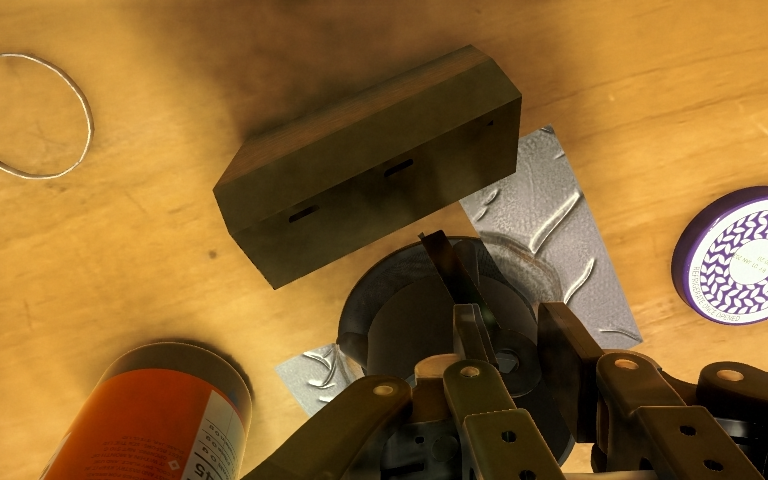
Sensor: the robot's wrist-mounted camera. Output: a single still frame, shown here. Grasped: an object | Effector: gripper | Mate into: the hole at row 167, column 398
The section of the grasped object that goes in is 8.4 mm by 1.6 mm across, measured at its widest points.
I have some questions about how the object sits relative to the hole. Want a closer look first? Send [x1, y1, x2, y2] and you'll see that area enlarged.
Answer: [360, 100, 560, 300]
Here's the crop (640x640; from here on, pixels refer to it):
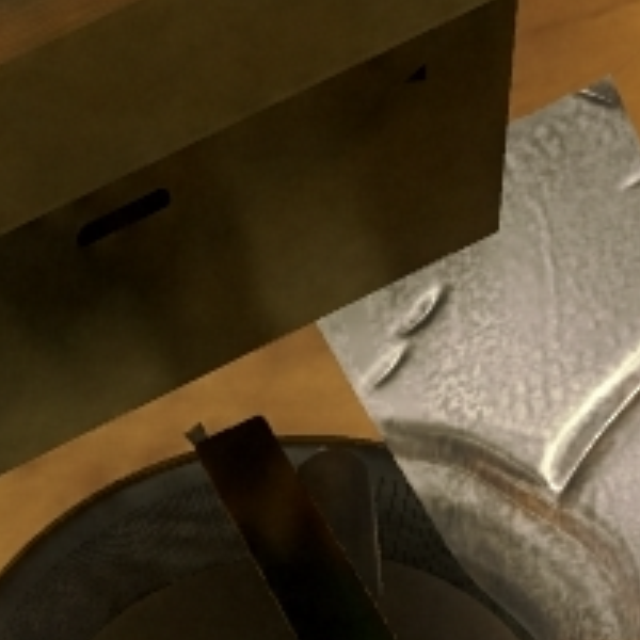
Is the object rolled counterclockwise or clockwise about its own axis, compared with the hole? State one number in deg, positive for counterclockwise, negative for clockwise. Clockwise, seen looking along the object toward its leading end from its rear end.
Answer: -6.3
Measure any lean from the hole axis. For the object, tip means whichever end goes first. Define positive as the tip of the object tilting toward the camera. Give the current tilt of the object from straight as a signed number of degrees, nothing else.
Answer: 2.6
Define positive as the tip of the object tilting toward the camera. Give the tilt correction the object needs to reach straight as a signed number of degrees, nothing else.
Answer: -2.6
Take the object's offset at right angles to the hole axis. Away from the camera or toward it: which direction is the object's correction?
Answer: Toward the camera.
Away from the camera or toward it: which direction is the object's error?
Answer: Away from the camera.
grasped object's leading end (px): (226, 428)
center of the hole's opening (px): (123, 217)
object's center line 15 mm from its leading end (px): (297, 548)
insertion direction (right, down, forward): [-0.42, -0.77, 0.48]
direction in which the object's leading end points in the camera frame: [-0.43, -0.79, 0.44]
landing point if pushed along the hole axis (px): (156, 311)
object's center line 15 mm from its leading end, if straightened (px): (297, 545)
